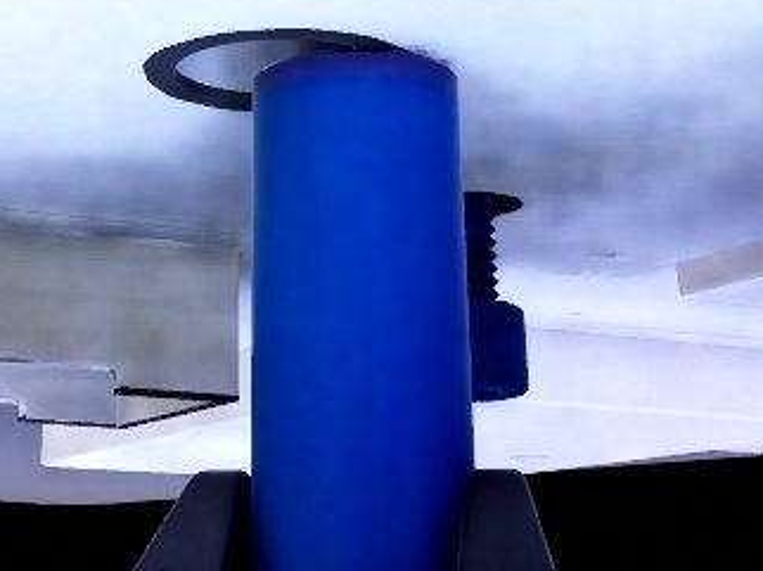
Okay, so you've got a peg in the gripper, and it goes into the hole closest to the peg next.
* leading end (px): (354, 77)
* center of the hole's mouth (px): (281, 73)
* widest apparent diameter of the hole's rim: 217 px
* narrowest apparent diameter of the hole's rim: 65 px
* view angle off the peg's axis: 73°
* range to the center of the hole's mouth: 13.7 cm
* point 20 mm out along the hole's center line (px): (284, 332)
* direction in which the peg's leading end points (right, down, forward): [0.01, -0.92, 0.40]
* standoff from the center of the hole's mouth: 0.4 mm
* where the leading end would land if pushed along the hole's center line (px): (354, 73)
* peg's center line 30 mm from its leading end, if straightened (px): (366, 480)
